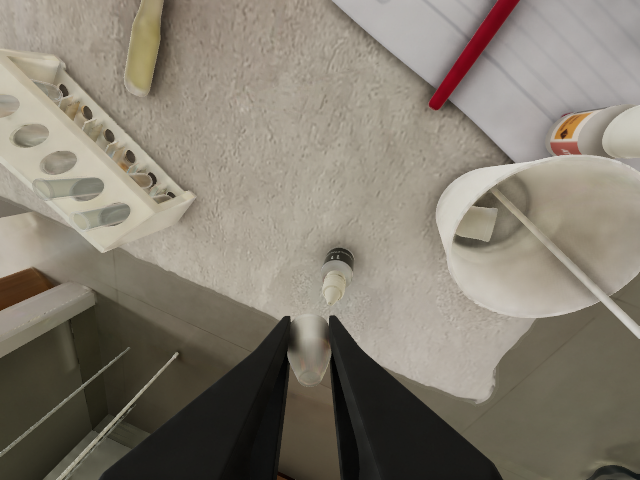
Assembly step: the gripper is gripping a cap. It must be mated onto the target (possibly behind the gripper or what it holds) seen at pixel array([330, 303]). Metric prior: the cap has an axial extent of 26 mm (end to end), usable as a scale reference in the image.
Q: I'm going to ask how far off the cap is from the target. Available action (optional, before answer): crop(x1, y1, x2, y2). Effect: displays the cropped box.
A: crop(240, 270, 370, 400)
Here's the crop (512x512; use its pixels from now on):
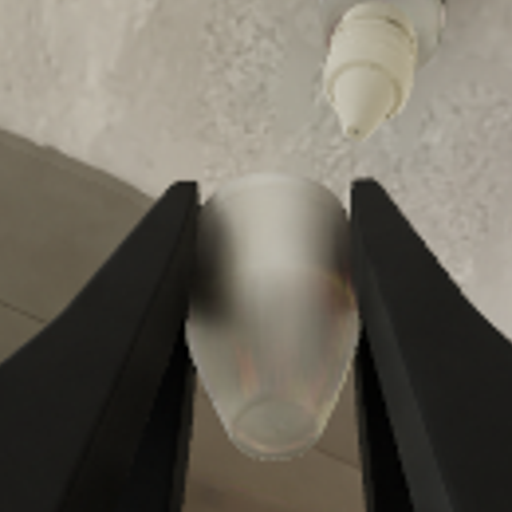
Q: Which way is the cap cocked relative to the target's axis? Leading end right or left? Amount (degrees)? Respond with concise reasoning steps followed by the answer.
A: Leading end at [271, 234]
20 mm back along its center line: [275, 378]
If it were straight, that would be at [222, 376]
The difference has a component of 51.0 px right
At about 9.94 px/mm, that's 51.0 / 9.94 = 5.1 mm
Its back end leans asin(5.1 / 20) = 15° that way, so its leading end points left
Final answer: 15° left
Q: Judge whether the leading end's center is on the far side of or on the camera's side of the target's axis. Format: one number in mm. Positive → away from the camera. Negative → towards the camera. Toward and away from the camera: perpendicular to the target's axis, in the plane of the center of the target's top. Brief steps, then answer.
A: Leading end at [271, 234], target at [355, 132]
Gap along the axis ≈ 20.6 mm
Pushed straight on, it lands at [308, 129]
Its miss has a component of 12.4 px away from the camera
Scale that way ≈ 5.71 px/mm
Offset = 12.4 / 5.71 = 2.2 mm
Final answer: 2.2
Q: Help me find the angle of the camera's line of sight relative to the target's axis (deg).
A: 38
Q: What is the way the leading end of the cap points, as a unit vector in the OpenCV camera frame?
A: [-0.06, -0.37, 0.93]
